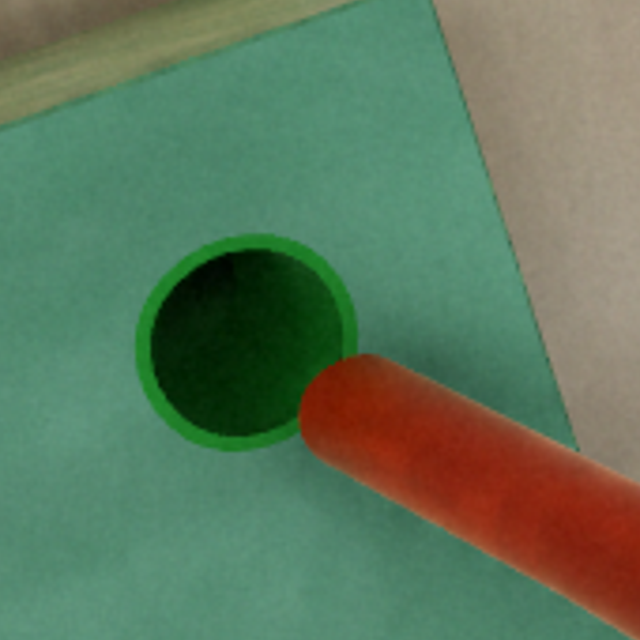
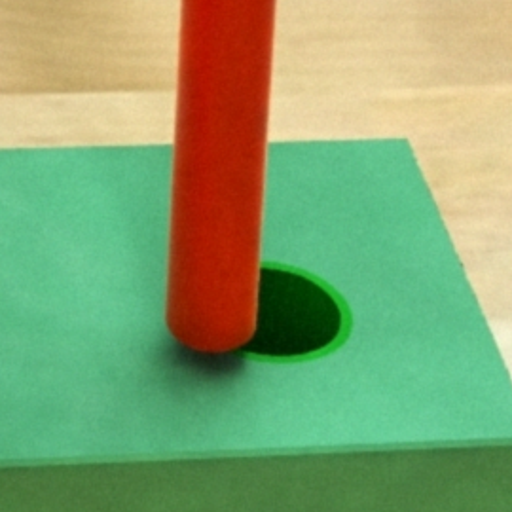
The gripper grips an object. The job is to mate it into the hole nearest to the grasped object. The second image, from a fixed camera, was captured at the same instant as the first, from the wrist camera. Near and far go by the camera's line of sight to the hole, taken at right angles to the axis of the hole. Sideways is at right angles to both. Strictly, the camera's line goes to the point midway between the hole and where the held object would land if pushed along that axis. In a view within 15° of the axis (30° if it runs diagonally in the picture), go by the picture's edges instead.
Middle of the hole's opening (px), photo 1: (248, 343)
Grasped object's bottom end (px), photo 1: (357, 410)
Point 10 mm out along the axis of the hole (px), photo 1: (278, 361)
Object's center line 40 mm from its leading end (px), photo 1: (571, 524)
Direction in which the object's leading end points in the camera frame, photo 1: [-0.48, -0.21, 0.85]
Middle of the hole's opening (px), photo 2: (268, 311)
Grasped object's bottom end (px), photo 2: (210, 319)
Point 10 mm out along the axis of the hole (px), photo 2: (278, 229)
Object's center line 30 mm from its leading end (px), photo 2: (223, 82)
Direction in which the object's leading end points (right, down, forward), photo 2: [-0.06, 0.74, 0.67]
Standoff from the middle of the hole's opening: 3.4 mm
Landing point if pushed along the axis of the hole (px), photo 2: (207, 347)
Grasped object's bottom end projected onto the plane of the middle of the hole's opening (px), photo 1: (345, 404)
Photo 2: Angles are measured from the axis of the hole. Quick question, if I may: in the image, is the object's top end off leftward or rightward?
It is off 3° leftward.
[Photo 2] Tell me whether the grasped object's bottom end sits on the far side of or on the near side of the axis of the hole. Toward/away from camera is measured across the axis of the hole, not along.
Near side
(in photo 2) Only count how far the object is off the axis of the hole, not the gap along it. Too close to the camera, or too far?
Too close.
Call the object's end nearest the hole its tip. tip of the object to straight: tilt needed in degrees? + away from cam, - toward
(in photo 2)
-6°
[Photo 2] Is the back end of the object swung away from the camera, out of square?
No
